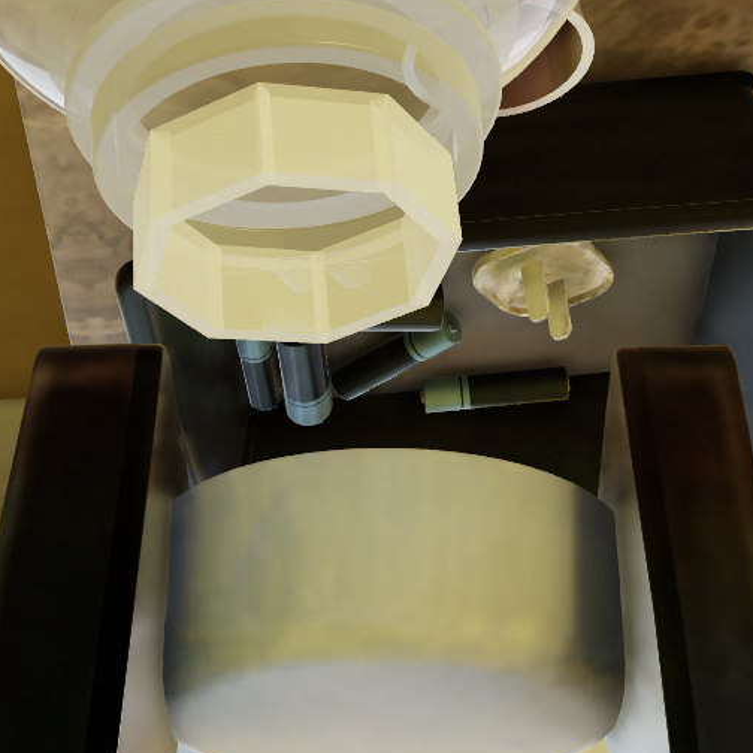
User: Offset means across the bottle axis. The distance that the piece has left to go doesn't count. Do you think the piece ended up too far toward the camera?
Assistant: Yes

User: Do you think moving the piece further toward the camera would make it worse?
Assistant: Yes

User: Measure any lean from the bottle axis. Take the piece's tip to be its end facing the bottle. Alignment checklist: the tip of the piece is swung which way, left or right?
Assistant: right

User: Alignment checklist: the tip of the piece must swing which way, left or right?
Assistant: left

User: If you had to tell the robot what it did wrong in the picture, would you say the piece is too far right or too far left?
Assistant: I'd say it's too far right.

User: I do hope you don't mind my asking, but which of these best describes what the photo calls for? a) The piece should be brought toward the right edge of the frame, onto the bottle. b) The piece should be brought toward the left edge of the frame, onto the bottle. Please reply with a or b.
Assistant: b
